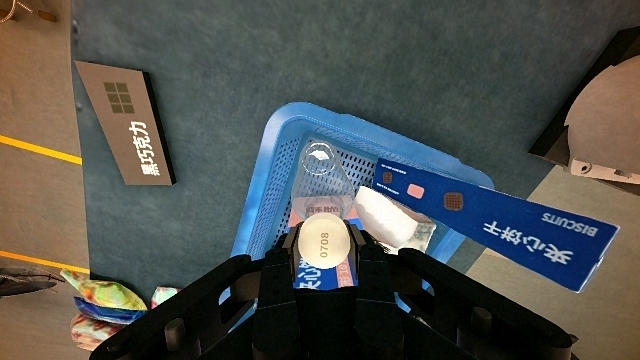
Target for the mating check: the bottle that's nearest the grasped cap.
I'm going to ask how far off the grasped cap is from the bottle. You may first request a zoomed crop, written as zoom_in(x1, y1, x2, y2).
zoom_in(280, 160, 380, 260)
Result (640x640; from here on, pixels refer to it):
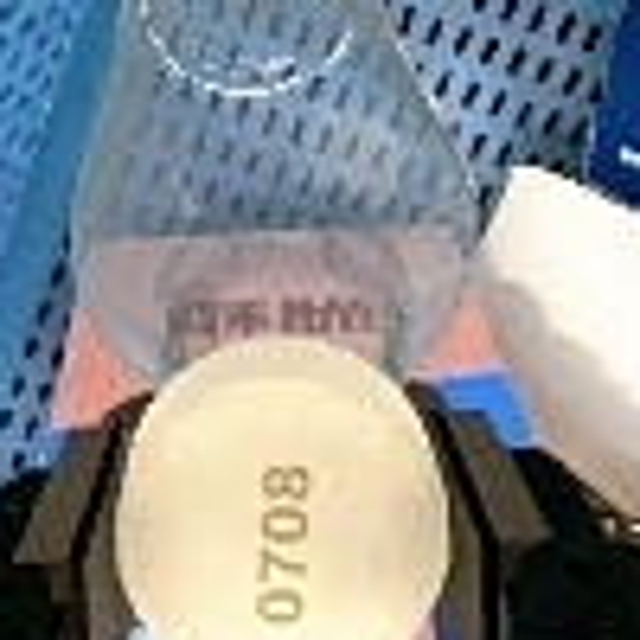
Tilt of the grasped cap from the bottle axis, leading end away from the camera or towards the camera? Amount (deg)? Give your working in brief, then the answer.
Leading end at (280, 478)
10 mm back along its center line: (282, 517)
If it were straight, that would be at (284, 534)
The difference has a component of 16.0 px towards the camera
At about 7.34 px/mm, that's 16.0 / 7.34 = 2.2 mm
Its tail end leans asin(2.2 / 10) = 13° that way, so its leading end points away from the camera
=> 13° away
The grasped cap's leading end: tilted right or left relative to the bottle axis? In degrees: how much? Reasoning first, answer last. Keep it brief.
Leading end at (280, 478)
10 mm back along its center line: (282, 517)
If it were straight, that would be at (284, 534)
The difference has a component of 0.6 px left
At about 9.04 px/mm, that's 0.6 / 9.04 = 0.1 mm
Its tail end leans asin(0.1 / 10) = 1° that way, so its leading end points right
=> 1° right
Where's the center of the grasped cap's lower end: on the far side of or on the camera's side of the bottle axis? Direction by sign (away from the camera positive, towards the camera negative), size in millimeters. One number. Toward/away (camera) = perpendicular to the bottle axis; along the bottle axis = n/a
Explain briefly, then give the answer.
Leading end at (280, 478), bottle at (287, 374)
Gap along the axis ≈ 7.0 mm
Pushed straight on, it lands at (277, 442)
Its miss has a component of 67.1 px away from the camera
Scale that way ≈ 6.95 px/mm
Offset = 67.1 / 6.95 = 9.7 mm
=> 9.7
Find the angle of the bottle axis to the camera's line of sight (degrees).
33
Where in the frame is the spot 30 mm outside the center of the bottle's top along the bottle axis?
(302, 542)
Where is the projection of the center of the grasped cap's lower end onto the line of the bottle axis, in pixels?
(290, 408)
